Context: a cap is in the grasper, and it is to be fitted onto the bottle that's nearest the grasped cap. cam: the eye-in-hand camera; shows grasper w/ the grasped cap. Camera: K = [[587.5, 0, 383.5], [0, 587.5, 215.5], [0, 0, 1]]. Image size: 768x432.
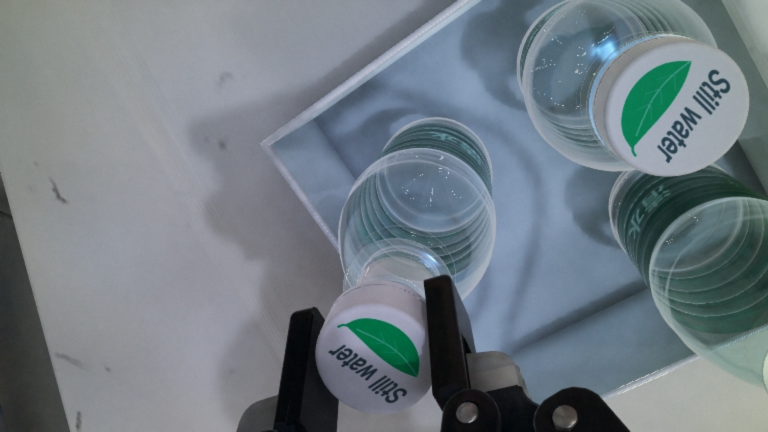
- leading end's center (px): [383, 334]
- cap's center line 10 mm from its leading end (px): [377, 351]
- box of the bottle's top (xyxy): [346, 274, 435, 355]
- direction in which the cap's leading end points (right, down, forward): [0.14, -0.26, 0.96]
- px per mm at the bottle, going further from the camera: 3.1
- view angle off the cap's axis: 27.7 deg
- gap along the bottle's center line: 4 mm
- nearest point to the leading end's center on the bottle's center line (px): [387, 323]
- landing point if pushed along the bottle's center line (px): [385, 327]

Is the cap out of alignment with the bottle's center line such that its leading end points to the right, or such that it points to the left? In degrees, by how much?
0.0 deg

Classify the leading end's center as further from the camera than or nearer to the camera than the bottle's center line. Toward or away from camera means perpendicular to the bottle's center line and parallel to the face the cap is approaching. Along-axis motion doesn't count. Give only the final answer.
further

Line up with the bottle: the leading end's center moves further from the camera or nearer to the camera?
nearer

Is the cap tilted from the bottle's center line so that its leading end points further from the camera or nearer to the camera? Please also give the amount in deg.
3.3 deg further

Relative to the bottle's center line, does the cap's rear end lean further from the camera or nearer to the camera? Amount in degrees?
3.3 deg nearer
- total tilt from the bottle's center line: 3.3 deg
